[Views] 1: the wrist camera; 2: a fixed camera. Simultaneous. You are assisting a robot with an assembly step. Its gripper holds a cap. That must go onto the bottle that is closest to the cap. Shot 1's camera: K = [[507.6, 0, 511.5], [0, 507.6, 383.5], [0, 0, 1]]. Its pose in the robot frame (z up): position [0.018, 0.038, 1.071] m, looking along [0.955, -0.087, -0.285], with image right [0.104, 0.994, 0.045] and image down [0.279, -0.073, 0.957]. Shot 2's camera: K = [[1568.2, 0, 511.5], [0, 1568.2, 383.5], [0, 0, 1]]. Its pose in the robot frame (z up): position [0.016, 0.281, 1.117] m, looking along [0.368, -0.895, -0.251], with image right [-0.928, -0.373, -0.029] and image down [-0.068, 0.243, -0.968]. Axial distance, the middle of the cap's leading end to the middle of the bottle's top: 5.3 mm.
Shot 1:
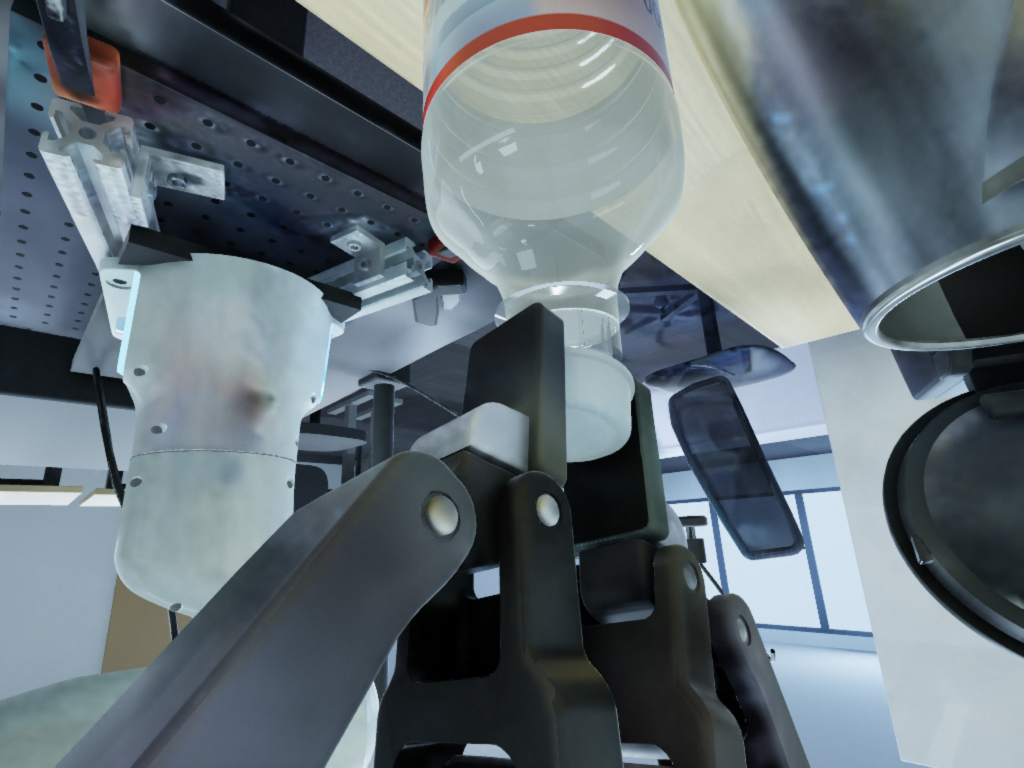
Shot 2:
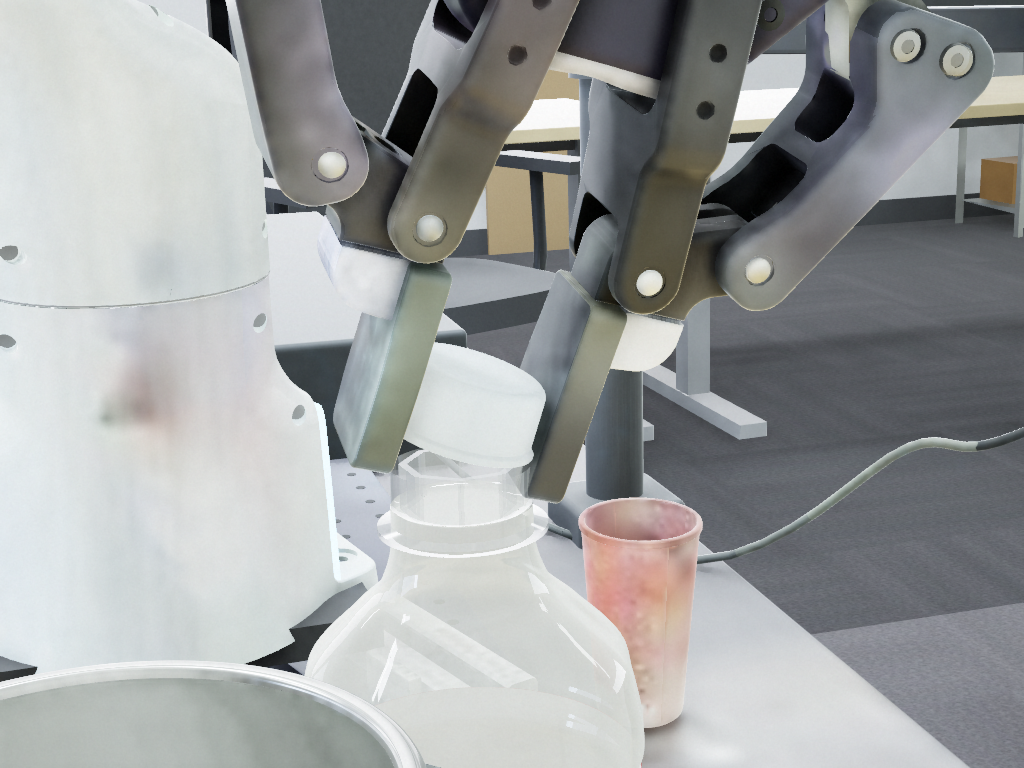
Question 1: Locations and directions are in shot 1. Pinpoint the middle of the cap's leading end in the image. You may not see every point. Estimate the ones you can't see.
(567, 387)

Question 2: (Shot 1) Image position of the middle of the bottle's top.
(565, 363)

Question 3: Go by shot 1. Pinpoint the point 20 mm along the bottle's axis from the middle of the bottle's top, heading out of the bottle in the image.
(572, 453)

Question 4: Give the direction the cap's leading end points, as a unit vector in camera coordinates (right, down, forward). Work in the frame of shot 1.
[0.08, -0.82, 0.56]

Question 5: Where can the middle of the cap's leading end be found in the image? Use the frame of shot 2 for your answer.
(455, 432)

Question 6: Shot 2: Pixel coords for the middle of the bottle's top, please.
(460, 461)

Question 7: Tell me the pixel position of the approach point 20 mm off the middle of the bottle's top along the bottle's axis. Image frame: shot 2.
(456, 351)

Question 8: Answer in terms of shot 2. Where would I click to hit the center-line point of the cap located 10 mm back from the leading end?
(471, 380)

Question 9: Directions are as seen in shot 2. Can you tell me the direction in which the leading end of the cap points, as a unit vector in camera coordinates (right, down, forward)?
[-0.30, 0.92, 0.27]

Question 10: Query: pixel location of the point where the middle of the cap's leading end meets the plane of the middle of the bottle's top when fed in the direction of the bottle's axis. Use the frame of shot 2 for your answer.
(456, 461)

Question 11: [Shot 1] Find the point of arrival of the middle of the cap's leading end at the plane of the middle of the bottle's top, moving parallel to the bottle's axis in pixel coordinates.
(565, 364)

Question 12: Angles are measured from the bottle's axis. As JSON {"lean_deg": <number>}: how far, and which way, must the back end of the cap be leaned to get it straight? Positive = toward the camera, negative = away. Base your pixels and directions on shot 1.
{"lean_deg": -19}

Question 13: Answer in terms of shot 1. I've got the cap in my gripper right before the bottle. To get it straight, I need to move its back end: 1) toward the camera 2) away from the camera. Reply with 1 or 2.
2

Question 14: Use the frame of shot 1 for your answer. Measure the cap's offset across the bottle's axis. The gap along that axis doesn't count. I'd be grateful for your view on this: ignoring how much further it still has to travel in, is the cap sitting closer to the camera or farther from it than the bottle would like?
farther

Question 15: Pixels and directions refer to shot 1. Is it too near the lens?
No

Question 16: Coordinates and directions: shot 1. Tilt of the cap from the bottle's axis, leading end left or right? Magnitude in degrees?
right, 5 degrees

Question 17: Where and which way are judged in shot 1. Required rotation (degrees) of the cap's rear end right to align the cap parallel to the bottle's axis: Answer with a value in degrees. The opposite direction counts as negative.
5

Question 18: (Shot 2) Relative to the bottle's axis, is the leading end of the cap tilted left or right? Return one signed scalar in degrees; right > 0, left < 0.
-19

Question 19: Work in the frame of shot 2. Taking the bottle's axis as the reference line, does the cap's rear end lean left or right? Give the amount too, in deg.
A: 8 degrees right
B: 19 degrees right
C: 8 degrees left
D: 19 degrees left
B
